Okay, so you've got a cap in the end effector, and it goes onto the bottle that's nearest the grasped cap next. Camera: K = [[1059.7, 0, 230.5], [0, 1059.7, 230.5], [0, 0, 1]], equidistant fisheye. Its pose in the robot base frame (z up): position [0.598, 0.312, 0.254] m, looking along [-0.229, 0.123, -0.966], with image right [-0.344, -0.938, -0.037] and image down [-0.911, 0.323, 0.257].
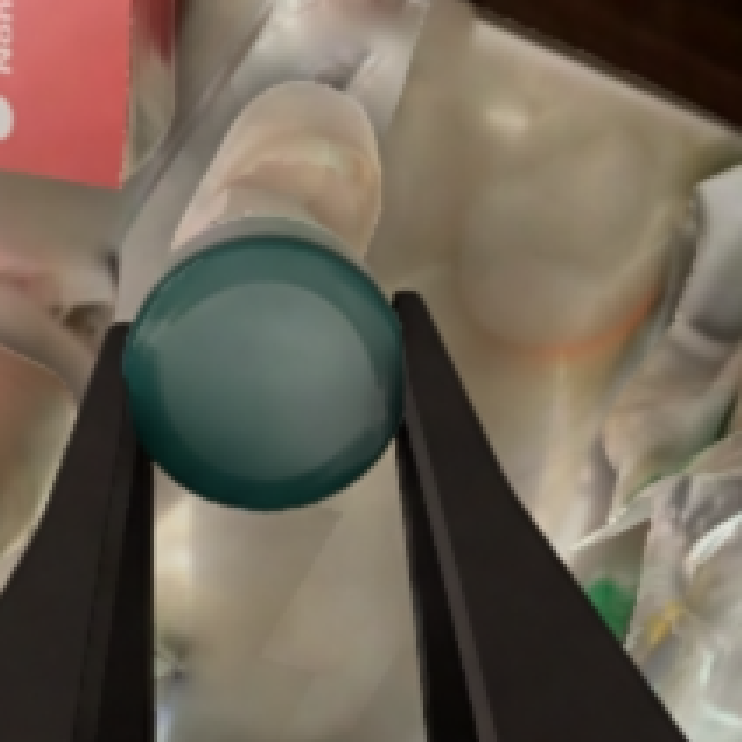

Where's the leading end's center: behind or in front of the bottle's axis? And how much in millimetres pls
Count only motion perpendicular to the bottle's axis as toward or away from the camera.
3 mm in front

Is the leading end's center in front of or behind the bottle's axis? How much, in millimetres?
3 mm in front

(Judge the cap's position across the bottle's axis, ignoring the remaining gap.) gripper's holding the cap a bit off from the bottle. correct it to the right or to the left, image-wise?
to the left

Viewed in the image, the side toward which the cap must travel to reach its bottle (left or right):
Left

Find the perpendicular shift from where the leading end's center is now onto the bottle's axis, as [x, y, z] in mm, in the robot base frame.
[-2.1, 3.2, 0.0]

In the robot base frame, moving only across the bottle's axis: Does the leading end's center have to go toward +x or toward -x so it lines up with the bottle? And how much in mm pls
2 mm -x

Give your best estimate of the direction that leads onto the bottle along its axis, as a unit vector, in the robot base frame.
[0.00, 0.00, -1.00]

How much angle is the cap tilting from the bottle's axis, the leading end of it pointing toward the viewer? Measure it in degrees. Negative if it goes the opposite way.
-6.0

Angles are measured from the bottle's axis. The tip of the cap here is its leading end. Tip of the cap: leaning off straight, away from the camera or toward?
Away

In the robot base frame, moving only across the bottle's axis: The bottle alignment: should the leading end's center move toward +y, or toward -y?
+y
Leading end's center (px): [264, 337]
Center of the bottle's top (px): [252, 294]
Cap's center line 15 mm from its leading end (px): [266, 367]
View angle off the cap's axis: 14.7°
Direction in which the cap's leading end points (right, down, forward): [0.02, -0.16, 0.99]
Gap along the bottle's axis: 28 mm
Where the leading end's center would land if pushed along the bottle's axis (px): [265, 277]
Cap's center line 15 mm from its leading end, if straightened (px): [263, 378]
